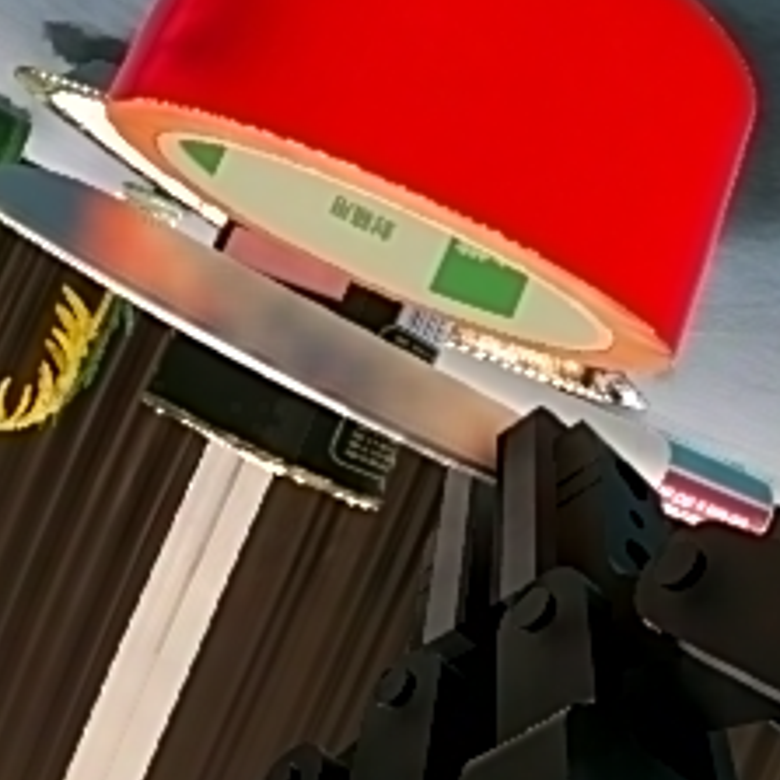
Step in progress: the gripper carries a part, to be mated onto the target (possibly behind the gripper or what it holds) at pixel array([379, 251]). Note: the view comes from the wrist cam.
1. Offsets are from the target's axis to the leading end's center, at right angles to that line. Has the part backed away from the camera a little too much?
Yes
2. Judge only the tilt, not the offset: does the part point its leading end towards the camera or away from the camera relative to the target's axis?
Towards
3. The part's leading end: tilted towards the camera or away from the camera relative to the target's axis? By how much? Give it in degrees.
Towards, 3.4°
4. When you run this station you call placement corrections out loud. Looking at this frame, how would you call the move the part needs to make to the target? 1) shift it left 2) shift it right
2
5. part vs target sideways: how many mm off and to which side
5.1 mm, left
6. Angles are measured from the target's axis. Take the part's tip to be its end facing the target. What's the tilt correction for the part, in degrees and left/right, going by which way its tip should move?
3.7° left
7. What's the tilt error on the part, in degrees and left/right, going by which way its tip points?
3.7° right
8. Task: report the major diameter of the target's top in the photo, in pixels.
621 px
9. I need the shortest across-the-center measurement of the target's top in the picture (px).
105 px
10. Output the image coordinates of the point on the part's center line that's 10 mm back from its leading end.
x=294, y=360
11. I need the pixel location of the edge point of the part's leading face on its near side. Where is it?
x=317, y=300
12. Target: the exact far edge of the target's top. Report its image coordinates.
x=360, y=285
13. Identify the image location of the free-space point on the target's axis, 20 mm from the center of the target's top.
x=329, y=363
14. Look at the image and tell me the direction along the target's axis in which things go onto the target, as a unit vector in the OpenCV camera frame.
[0.38, -0.88, 0.27]
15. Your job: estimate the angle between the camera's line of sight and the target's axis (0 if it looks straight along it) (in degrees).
80.9°
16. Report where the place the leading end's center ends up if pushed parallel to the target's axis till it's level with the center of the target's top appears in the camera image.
x=343, y=260
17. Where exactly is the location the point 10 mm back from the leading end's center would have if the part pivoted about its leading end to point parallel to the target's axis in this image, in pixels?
x=297, y=361
